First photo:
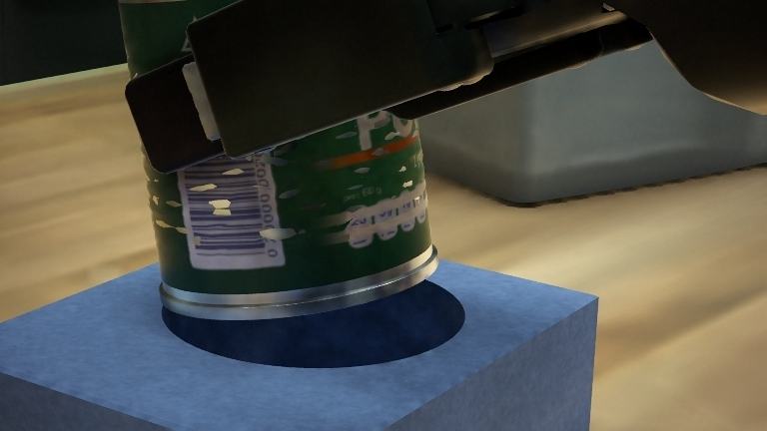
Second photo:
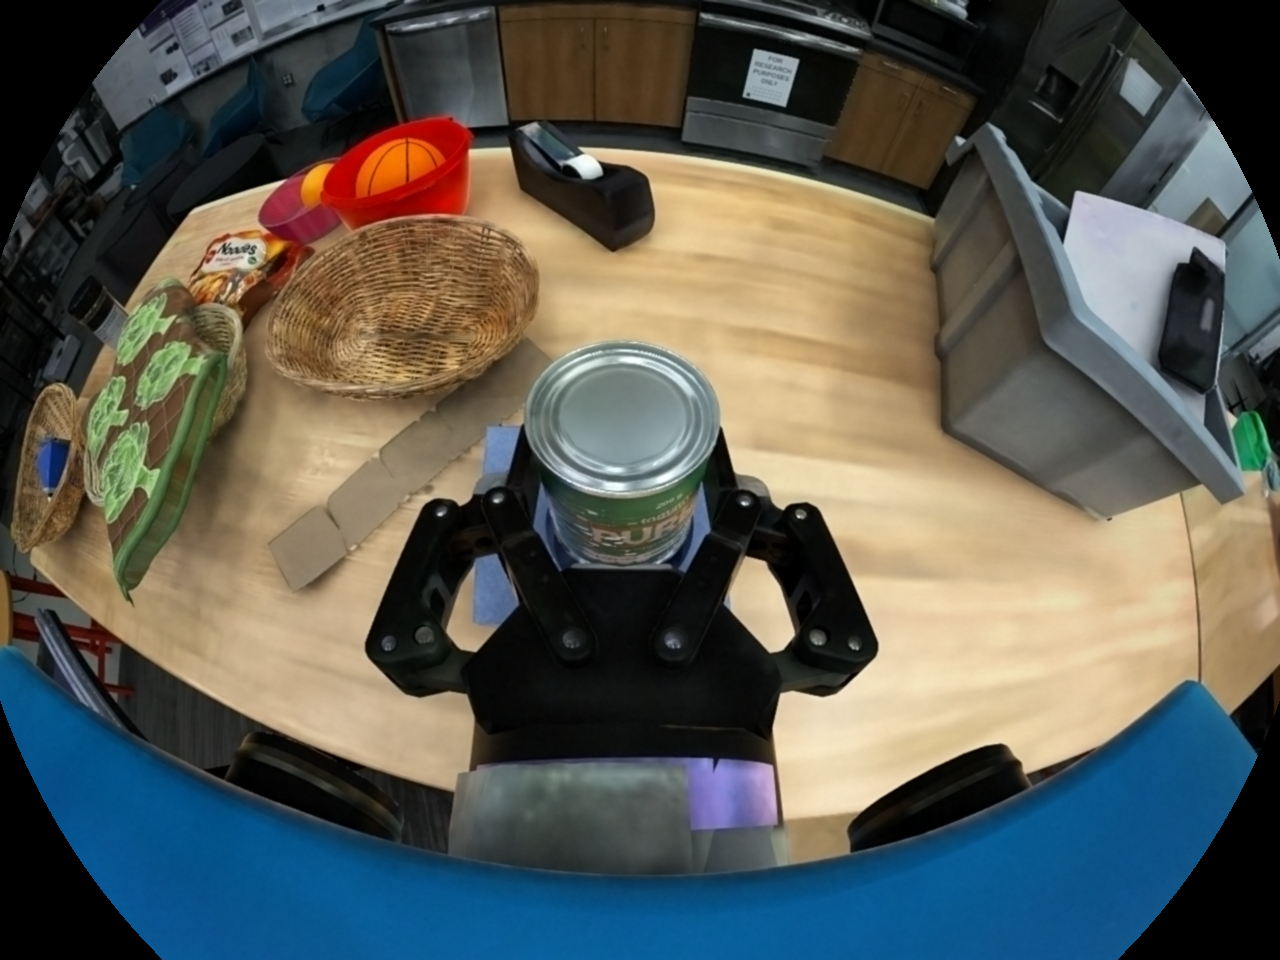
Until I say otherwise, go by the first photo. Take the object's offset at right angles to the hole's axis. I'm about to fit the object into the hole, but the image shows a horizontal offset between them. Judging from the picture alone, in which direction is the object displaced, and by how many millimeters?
Left, 3 mm.
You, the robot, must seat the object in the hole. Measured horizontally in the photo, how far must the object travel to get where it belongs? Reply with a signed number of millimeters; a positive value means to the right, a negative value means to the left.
+3 mm
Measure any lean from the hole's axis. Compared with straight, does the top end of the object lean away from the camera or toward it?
away
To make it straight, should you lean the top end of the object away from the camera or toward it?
toward
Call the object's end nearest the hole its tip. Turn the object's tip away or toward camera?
away
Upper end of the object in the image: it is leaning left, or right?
left
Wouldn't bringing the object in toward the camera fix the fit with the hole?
Yes
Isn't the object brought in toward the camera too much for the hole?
No
